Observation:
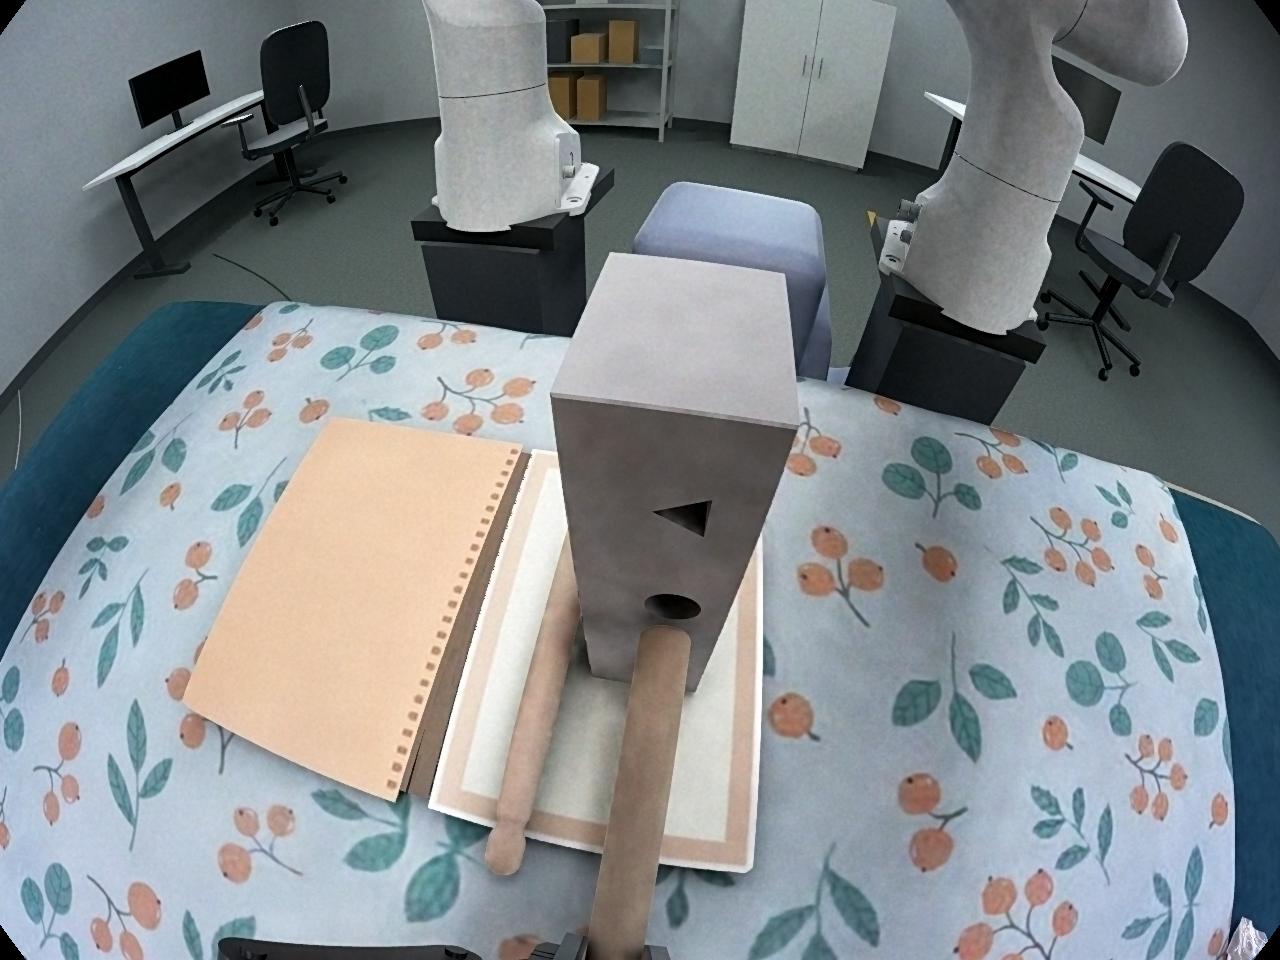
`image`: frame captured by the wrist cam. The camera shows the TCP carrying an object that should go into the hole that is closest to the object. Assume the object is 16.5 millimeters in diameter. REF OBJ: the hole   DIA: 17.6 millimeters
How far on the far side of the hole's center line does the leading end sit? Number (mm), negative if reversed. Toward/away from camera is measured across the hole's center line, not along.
10.2
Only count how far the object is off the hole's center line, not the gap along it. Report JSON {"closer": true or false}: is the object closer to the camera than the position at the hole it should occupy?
{"closer": false}
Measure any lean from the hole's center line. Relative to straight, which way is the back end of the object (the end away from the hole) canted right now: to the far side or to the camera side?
Far side
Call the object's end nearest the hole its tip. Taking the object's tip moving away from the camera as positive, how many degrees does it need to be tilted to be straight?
6.7°
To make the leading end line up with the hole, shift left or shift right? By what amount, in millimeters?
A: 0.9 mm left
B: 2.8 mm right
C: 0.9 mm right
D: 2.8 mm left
C
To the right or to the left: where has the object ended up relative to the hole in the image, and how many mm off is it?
To the left, 0.9 mm
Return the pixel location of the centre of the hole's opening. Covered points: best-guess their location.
(672, 607)
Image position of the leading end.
(666, 627)
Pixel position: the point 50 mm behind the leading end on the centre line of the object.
(643, 781)
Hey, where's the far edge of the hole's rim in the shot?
(670, 618)
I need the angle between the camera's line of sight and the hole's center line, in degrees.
64.4 degrees
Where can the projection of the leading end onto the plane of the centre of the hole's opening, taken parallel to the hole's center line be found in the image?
(667, 620)
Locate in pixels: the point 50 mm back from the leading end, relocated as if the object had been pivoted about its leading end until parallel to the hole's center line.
(643, 780)
